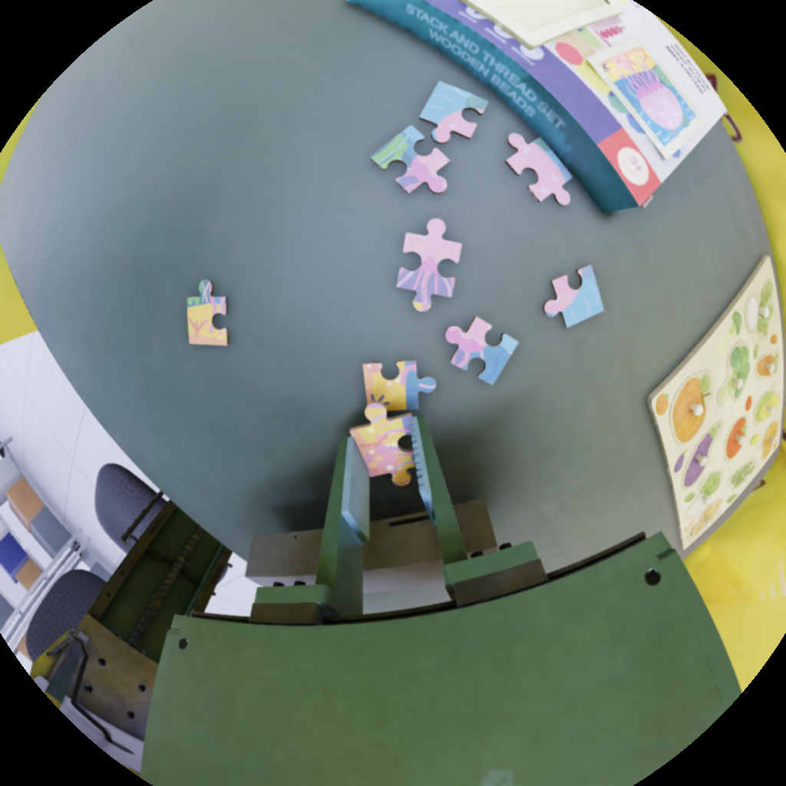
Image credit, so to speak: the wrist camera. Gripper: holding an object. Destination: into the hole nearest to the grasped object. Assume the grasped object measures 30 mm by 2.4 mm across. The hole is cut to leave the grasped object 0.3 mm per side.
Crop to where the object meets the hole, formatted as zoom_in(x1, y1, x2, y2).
zoom_in(300, 380, 510, 590)
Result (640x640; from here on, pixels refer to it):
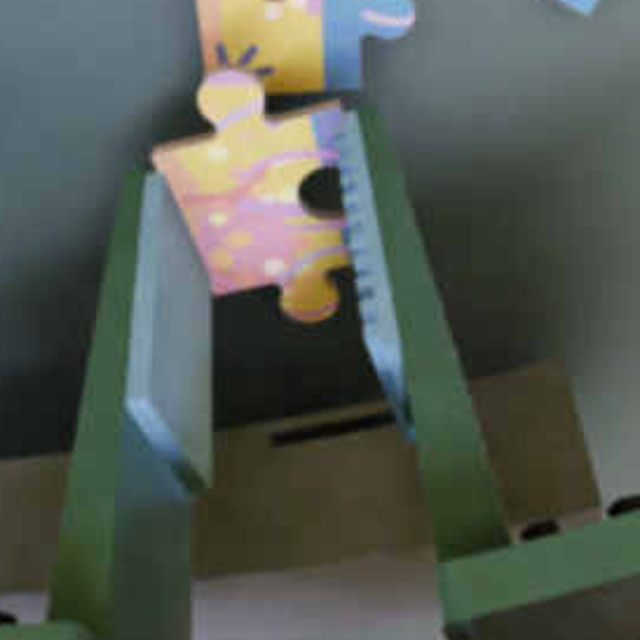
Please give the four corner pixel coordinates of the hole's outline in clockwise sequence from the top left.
(269,434), (428,402), (430,416), (270,447)
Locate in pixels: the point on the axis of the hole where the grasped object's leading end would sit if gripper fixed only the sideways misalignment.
(319,366)
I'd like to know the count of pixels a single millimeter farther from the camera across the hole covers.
4.6
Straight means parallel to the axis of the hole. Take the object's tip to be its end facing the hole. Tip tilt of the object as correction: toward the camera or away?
As correction, the tip should be tilted 13° away from the camera.
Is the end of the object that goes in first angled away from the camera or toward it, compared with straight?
toward
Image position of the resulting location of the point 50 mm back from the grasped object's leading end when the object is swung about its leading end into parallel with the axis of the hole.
(229,120)
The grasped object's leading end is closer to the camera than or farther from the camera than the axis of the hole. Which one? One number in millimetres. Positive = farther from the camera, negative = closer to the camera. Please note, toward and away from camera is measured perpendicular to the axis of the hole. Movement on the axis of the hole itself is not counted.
10
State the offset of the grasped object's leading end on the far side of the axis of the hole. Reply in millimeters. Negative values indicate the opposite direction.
10
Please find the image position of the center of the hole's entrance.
(348,426)
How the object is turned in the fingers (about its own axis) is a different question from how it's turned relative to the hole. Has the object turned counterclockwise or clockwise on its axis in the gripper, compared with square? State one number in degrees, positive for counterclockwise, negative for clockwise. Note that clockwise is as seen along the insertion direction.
-1
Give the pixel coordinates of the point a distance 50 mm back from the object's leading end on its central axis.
(223,75)
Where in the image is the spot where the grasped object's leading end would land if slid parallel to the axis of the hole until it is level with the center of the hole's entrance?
(346,380)
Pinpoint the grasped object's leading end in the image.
(317,316)
